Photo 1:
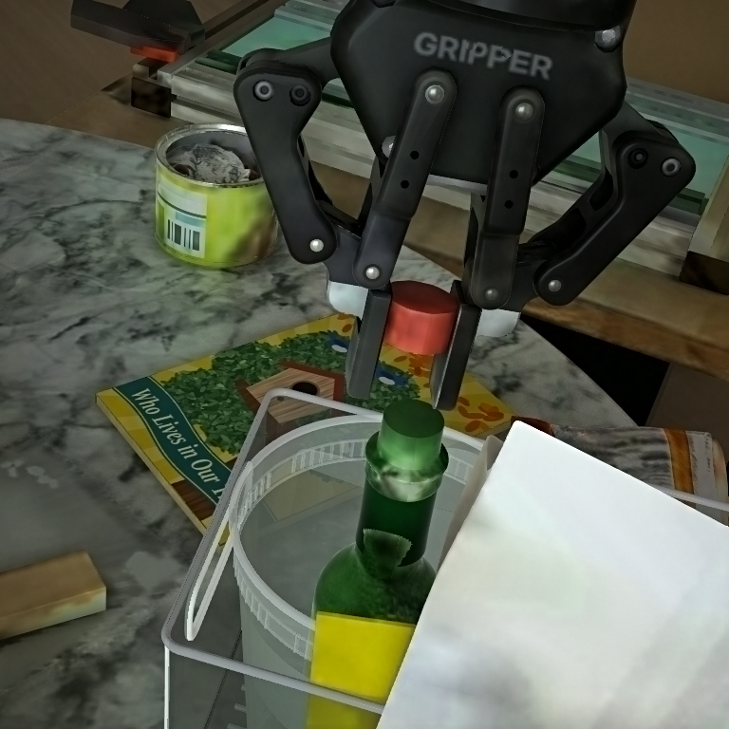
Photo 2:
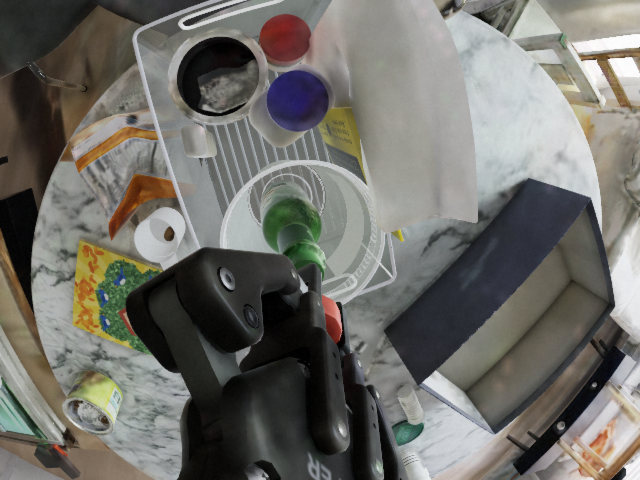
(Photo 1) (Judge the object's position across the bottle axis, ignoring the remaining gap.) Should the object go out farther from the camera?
No
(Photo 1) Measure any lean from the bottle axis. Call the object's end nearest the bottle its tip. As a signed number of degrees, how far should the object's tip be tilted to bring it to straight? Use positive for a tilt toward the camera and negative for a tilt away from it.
-9°
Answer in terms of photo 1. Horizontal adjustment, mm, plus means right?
5 mm
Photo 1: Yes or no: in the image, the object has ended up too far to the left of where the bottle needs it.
Yes
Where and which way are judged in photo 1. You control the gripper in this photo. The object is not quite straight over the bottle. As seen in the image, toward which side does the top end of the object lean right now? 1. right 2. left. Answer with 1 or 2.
1
